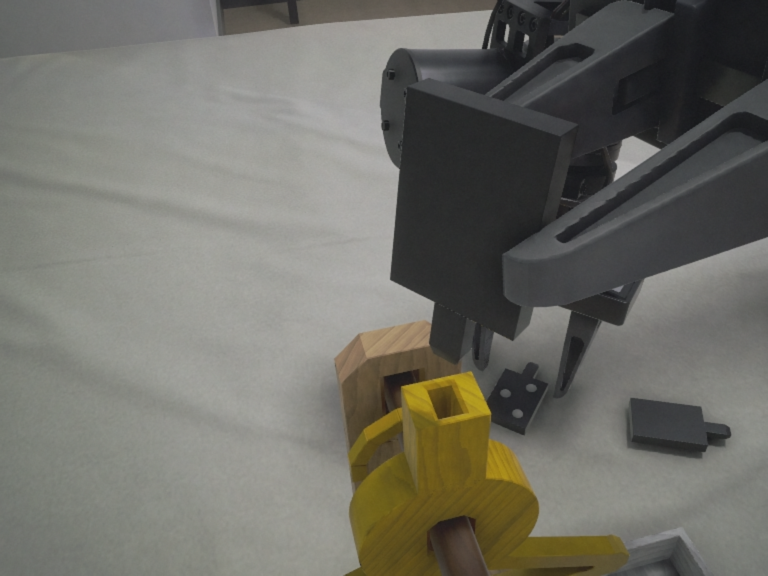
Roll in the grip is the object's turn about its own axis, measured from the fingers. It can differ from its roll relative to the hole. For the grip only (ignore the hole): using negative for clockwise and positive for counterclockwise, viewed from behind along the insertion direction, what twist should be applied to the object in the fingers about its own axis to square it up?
-21°

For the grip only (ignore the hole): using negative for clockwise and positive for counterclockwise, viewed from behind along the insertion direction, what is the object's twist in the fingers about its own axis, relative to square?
21°

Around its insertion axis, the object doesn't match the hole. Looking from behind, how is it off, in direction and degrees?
Counter-clockwise by 38°

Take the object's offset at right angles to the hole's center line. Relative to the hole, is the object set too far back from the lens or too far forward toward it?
Too far forward toward the lens, 1.5 mm.

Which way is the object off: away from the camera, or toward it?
toward

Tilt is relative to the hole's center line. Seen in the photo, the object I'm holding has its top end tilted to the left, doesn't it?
No

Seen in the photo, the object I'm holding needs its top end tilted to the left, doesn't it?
Yes

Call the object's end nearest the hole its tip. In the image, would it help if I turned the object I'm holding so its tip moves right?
Yes

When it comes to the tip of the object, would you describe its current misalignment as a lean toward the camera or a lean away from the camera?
Toward

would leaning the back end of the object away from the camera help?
no
